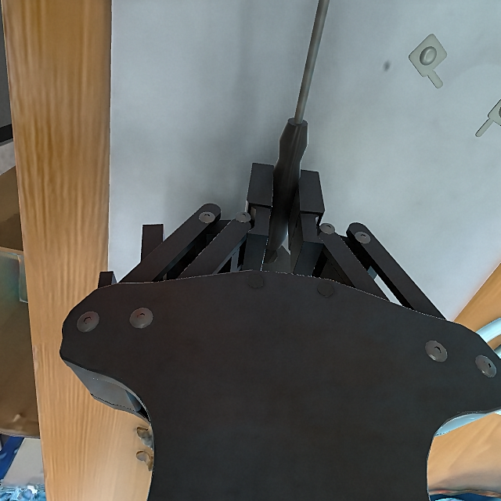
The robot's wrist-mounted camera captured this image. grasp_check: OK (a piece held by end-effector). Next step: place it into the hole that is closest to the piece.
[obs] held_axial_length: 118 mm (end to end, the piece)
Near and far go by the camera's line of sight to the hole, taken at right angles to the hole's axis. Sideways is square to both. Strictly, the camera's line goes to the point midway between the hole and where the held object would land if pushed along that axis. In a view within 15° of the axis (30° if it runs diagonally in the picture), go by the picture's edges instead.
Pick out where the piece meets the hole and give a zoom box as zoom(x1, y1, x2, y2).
zoom(230, 170, 350, 290)
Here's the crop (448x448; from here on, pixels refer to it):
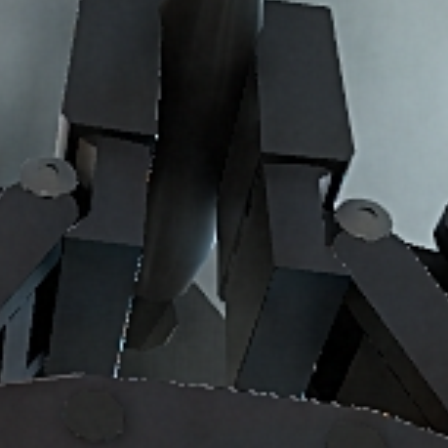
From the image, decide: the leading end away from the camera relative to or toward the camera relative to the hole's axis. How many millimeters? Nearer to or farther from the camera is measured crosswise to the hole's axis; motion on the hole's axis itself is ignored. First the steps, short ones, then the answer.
Leading end at [152, 280], hole at [121, 301]
Gap along the axis ≈ 0.7 mm
Pushed straight in, it lands at [149, 285]
Its miss has a component of 28.9 px away from the camera
Scale that way ≈ 6.28 px/mm
Offset = 28.9 / 6.28 = 4.6 mm
So: away, 4.6 mm
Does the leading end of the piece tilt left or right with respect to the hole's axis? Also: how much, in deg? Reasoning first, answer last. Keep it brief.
Leading end at [152, 280]
20 mm back along its center line: [185, 130]
If it were straight, that would be at [237, 144]
The difference has a component of 51.3 px left
At about 10.54 px/mm, that's 51.3 / 10.54 = 4.9 mm
Its tail end leans asin(4.9 / 20) = 14° that way, so its leading end points right
So: right, 14 deg
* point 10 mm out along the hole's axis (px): [160, 237]
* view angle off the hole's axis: 48 deg
